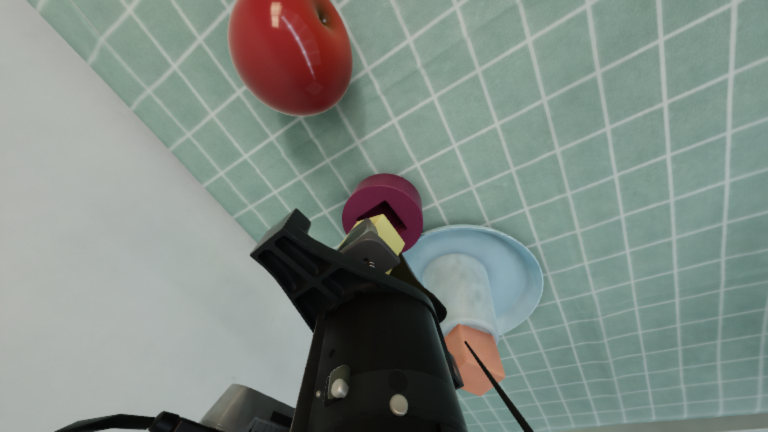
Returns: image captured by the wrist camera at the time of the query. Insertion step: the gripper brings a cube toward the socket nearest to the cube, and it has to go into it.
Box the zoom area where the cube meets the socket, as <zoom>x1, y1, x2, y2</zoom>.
<zoom>330, 190, 440, 300</zoom>
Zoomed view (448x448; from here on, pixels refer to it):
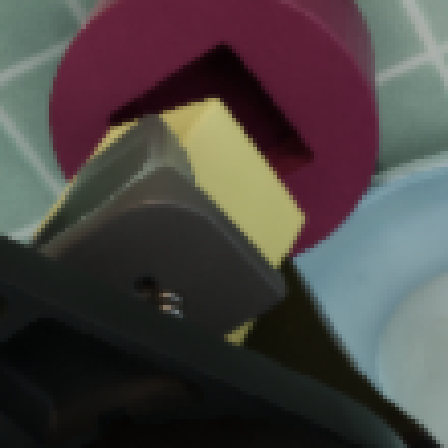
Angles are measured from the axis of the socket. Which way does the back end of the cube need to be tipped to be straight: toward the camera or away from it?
The back end needs to be tipped toward the camera.
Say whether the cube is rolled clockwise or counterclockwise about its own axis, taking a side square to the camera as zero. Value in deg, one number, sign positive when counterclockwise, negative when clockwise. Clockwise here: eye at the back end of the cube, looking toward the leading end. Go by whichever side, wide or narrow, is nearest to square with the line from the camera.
-29
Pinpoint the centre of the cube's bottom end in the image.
(206, 173)
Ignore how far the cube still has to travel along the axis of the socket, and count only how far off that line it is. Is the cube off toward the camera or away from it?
toward
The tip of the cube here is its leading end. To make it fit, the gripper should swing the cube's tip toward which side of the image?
Left
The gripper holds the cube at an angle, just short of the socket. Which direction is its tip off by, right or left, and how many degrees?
Right, 16 degrees
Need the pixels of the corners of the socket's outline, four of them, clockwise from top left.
(104, 118), (225, 39), (318, 157), (197, 226)
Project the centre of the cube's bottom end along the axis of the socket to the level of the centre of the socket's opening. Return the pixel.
(218, 123)
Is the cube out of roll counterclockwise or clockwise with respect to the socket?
Clockwise
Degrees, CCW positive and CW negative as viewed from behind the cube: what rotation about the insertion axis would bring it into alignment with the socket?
3°
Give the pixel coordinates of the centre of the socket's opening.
(210, 137)
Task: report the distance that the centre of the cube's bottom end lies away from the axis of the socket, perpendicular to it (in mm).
4.6 mm
